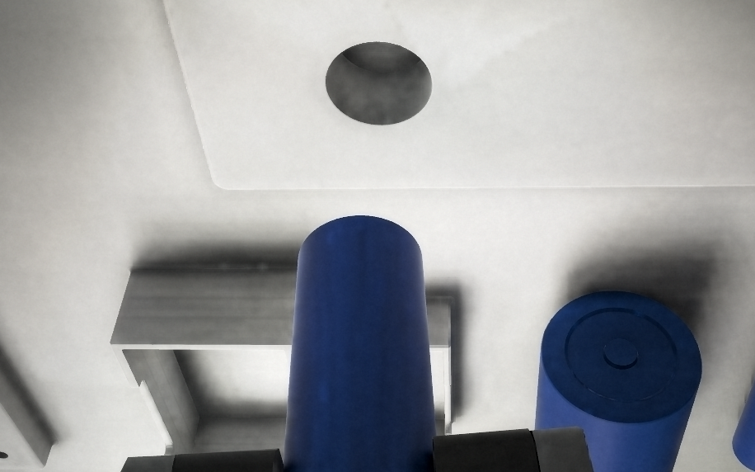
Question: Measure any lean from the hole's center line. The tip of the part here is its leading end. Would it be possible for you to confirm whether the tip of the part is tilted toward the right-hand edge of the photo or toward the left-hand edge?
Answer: It is tilted toward the left-hand edge.

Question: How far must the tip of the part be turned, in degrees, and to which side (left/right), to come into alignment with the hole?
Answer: 3 degrees, right

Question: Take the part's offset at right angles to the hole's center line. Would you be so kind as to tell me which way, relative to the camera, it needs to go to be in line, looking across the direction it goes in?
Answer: Away from the camera

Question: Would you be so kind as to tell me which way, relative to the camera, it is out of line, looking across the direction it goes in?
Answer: Toward the camera

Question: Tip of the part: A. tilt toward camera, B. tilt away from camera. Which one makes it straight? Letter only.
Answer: A
